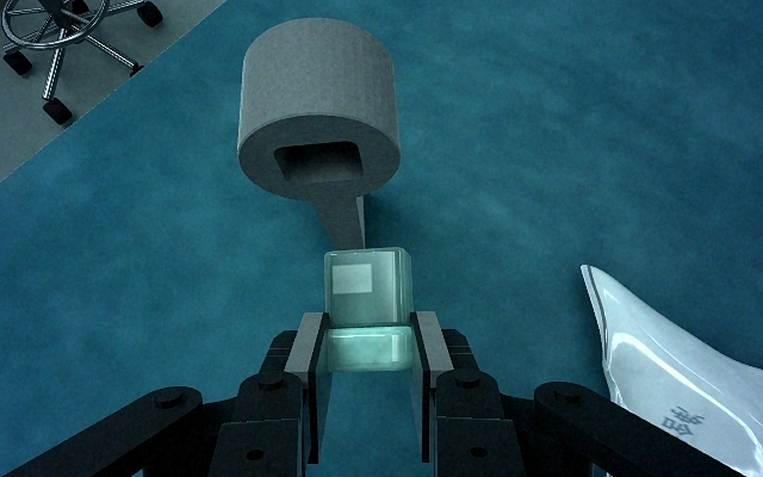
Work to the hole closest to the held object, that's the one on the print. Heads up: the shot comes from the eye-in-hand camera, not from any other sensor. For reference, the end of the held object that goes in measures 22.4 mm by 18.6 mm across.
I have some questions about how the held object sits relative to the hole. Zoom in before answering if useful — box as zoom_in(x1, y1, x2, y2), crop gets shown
zoom_in(210, 40, 610, 440)
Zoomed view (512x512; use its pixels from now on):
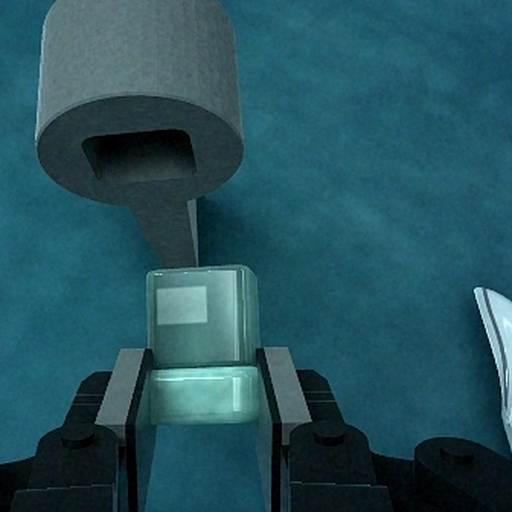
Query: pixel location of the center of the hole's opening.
(141, 158)
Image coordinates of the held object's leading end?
(203, 273)
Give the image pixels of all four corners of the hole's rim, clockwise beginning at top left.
(77, 137), (187, 127), (198, 176), (99, 185)
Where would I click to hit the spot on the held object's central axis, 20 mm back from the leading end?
(206, 365)
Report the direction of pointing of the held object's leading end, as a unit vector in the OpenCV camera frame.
[-0.04, -0.98, 0.19]
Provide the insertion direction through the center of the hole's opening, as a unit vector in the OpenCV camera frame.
[-0.05, -0.90, 0.42]
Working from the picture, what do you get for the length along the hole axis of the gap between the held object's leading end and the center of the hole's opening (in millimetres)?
32.0
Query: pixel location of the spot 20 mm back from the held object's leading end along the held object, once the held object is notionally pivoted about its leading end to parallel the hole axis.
(207, 361)
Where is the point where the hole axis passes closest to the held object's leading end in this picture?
(141, 280)
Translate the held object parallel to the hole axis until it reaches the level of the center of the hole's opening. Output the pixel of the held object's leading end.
(197, 150)
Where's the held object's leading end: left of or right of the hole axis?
Right
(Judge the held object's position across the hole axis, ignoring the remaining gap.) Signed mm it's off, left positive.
-13.7 mm
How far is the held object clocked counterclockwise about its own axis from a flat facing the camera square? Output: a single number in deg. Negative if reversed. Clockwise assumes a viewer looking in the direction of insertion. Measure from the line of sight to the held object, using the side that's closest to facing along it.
11
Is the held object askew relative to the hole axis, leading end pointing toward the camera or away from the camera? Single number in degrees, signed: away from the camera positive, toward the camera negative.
-14
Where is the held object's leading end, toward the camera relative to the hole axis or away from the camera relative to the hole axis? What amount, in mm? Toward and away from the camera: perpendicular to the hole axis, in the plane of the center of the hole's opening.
3.0 mm toward
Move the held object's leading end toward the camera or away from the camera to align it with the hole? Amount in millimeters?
3.0 mm away
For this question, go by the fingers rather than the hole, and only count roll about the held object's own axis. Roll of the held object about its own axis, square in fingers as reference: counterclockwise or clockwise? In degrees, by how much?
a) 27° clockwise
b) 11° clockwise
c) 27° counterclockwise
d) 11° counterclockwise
d
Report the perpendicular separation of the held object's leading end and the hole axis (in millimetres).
14.0
